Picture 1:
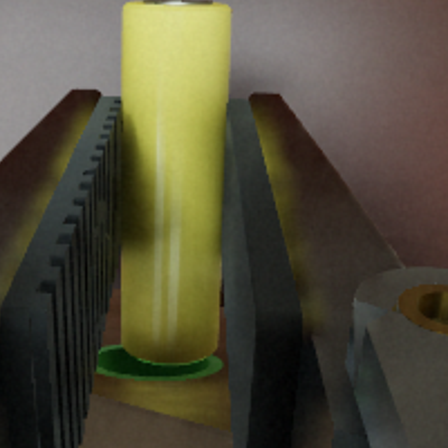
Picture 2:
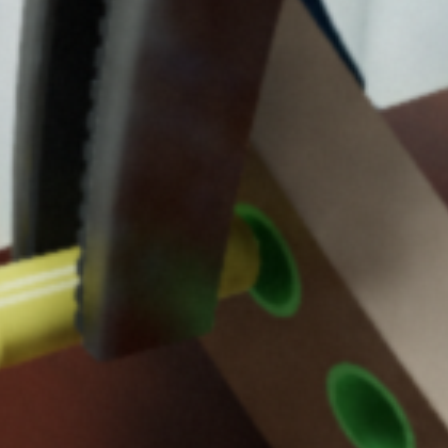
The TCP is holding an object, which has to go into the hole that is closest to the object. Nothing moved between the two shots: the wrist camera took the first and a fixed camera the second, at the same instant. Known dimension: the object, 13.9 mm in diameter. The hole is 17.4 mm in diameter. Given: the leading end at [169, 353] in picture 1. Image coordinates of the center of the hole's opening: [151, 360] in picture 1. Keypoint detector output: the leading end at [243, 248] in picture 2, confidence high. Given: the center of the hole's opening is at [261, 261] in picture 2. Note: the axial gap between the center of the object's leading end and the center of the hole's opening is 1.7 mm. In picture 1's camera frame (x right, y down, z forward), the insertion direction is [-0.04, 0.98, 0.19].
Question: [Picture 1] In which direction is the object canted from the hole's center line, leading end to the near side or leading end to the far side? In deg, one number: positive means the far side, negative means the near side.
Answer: 13
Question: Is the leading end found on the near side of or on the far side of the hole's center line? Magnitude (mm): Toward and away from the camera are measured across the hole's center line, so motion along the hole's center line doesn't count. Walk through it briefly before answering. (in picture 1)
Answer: Picture 1: leading end at [169, 353], hole at [151, 360]
Picture 2: leading end at [243, 248], hole at [261, 261]
Let g be the gap along the axis, d the offset away from picture 1's camera, and s the offset to the right in picture 1
s ≈ 2.7 mm
In picture 1 it looks 1.1 mm out along the axis: 0.97 g + 0.26 d = 1.1
In picture 2 it looks -3.3 mm across the axis (down is positive): 0.78 d - 0.63 s = -3.3
Solving: g = 1.7 mm, d = -2.0 mm
So: 2.0 mm to the near side
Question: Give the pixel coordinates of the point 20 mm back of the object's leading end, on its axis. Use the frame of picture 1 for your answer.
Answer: [172, 223]
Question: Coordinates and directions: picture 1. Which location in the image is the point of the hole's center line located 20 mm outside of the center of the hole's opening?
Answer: [155, 226]
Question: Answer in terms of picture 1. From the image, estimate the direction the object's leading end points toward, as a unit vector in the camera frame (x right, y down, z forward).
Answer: [-0.03, 0.91, 0.40]
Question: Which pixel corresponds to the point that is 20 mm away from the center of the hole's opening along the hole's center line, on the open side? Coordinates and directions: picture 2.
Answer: [166, 310]
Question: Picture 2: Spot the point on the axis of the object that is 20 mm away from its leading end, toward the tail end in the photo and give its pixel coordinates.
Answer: [146, 275]
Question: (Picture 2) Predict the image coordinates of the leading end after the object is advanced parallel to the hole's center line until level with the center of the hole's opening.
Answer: [250, 244]
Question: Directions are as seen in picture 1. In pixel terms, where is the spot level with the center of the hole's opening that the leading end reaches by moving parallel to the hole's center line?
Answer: [169, 365]
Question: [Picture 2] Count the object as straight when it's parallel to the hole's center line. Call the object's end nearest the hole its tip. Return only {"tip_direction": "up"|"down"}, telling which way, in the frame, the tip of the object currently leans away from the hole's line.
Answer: {"tip_direction": "down"}
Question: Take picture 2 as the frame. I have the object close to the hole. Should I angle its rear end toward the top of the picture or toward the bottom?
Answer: Bottom
